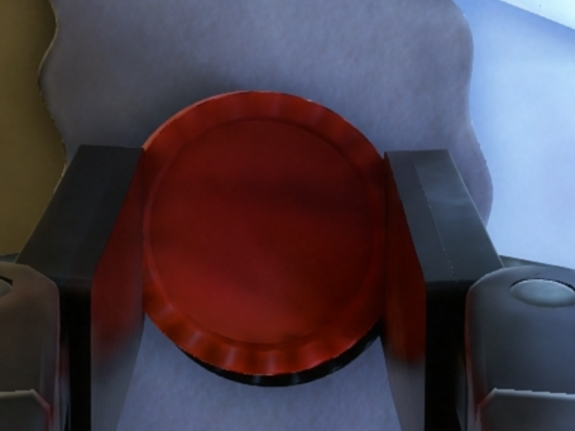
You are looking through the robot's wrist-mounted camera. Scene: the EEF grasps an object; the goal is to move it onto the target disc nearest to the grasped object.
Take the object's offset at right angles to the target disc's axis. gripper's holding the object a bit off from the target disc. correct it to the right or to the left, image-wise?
to the right
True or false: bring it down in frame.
True
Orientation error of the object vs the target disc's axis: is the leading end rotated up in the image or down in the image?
Down
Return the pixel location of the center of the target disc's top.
[274, 259]
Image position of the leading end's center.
[256, 226]
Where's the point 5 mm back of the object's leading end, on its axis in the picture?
[256, 233]
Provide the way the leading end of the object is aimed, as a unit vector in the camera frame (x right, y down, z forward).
[-0.05, 0.04, 1.00]
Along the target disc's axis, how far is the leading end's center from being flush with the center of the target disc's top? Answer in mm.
3.9 mm
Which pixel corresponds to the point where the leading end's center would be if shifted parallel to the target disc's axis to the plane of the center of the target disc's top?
[257, 218]
